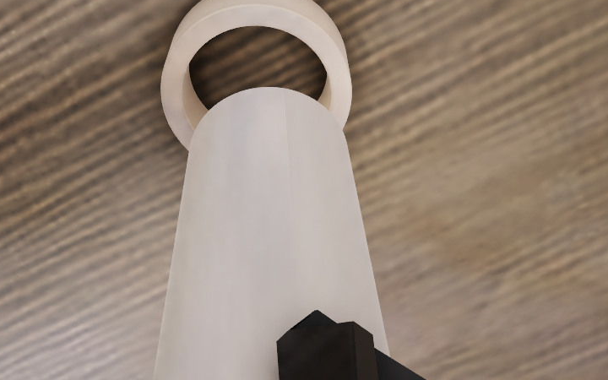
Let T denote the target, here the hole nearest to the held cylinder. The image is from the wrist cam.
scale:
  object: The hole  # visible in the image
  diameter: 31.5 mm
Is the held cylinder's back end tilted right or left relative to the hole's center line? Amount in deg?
Right, 1 degree

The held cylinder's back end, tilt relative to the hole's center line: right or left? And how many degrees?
Right, 1 degree

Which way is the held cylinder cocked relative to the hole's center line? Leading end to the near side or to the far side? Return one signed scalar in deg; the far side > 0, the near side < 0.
+1

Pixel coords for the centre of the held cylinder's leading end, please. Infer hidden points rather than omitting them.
(268, 158)

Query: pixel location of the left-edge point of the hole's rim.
(181, 93)

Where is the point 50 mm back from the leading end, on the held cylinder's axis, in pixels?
(272, 351)

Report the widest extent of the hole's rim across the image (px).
150 px

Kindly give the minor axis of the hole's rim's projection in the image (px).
134 px

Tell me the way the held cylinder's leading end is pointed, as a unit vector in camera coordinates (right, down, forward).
[-0.04, -0.52, 0.86]

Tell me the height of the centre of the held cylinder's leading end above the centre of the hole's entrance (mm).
26.0 mm

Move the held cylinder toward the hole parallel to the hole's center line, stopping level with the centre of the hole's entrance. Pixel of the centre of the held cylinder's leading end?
(270, 96)

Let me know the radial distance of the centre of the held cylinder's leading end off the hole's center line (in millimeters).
3.0 mm
